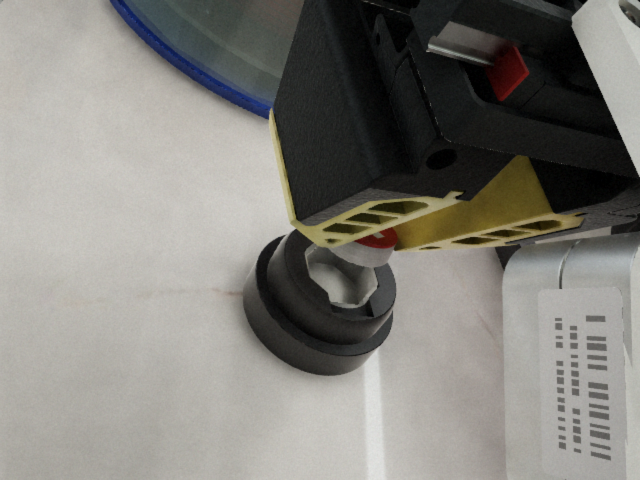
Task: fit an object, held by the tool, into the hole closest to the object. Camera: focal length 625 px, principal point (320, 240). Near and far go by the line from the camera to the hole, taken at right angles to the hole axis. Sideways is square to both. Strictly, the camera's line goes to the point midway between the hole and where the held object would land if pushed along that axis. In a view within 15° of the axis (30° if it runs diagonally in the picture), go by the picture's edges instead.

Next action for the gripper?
Swing the object's top 11° to the right and 12° toward the viewer, pivoting on its bottom. Shift the object 1.8 mm to the right and 4.6 mm away from the viewer. Then guide it straight in.
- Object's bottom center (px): (355, 246)
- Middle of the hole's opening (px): (343, 272)
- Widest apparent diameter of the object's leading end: 72 px
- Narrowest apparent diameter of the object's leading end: 32 px
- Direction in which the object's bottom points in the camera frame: [-0.33, 0.83, 0.46]
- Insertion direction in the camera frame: [-0.41, 0.64, 0.65]
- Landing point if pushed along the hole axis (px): (333, 277)
